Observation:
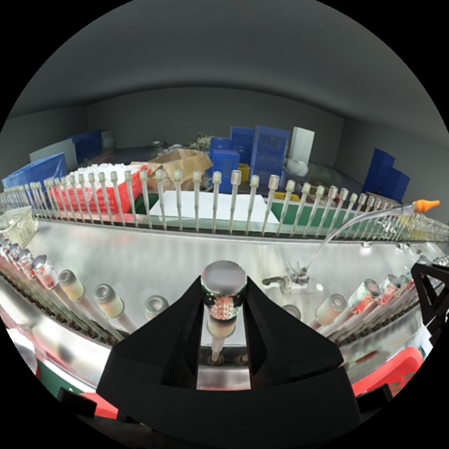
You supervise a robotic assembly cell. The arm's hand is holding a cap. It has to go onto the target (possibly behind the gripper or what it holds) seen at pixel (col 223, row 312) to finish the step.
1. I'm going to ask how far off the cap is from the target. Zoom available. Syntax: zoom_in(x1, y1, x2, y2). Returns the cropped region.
zoom_in(170, 240, 270, 340)
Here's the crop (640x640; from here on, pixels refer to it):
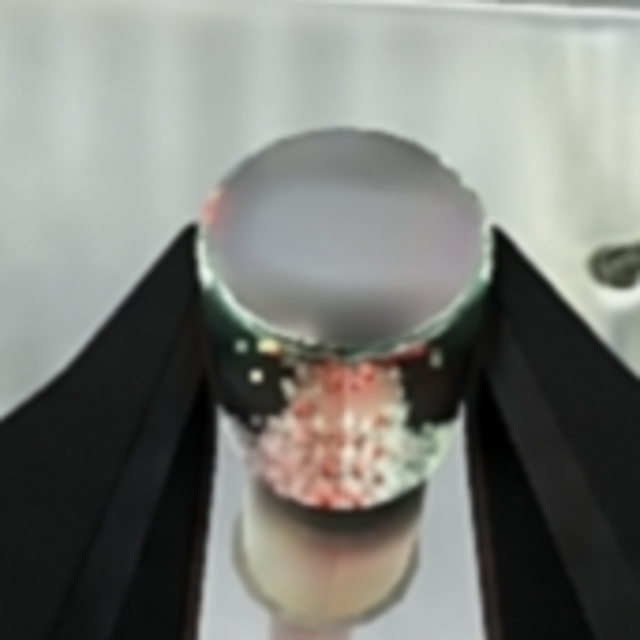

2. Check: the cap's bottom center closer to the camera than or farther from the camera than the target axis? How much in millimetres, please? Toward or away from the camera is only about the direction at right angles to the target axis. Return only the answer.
4.6 mm farther

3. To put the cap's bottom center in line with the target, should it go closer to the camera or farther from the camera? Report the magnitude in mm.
4.6 mm closer

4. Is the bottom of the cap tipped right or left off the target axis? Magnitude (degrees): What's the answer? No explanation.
4 deg right

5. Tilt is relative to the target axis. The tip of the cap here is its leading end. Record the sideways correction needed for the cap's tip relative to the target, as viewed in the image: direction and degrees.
Left, 4°

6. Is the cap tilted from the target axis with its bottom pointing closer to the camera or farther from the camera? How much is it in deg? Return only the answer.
1 deg farther

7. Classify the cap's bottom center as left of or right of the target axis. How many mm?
1.3 mm left

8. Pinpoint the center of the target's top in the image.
(341, 462)

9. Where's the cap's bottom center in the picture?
(340, 402)

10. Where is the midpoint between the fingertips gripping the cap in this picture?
(342, 269)

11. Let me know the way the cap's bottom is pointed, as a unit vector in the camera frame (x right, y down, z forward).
[-0.02, 0.81, 0.58]

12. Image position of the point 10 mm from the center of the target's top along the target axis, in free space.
(349, 422)

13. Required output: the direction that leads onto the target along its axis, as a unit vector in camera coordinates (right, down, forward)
[-0.08, 0.82, 0.57]

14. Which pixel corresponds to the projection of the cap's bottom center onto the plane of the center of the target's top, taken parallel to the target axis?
(336, 425)

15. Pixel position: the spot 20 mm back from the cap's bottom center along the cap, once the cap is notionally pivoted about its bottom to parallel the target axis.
(357, 304)

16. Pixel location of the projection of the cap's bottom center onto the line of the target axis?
(345, 441)

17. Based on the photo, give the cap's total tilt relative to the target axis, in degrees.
4
